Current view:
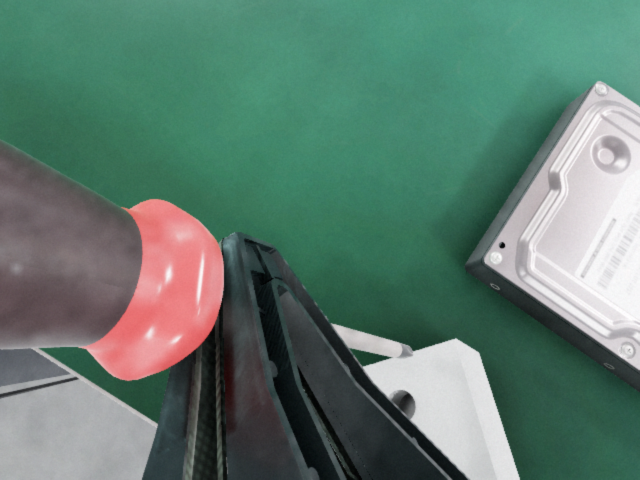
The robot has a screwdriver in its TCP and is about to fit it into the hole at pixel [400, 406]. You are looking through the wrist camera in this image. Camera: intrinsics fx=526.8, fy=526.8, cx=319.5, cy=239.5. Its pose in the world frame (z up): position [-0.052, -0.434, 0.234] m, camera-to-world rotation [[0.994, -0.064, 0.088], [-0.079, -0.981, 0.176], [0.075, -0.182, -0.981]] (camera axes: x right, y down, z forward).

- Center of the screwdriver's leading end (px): x=411, y=353
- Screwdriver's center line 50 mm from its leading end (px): x=337, y=333
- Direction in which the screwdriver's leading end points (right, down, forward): [0.51, 0.28, 0.81]
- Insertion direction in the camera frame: [0.47, 0.31, 0.82]
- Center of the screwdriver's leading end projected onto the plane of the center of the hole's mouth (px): x=423, y=358
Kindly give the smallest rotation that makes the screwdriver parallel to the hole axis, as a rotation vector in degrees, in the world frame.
[-1, 2, -1]
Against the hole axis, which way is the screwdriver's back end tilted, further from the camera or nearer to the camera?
Further
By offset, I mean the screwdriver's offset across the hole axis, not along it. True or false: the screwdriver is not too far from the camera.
True
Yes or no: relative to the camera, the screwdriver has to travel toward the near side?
No
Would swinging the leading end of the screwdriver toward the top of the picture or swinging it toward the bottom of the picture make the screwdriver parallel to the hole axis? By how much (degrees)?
Down, 2°
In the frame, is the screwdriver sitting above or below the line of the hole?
Above
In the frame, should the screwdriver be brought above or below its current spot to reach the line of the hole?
Below
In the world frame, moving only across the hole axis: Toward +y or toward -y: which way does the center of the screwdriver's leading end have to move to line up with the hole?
-y
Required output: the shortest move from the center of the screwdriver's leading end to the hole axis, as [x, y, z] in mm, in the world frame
[-9.2, -15.1, -2.2]
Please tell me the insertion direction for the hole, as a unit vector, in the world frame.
[0.52, -0.20, -0.83]
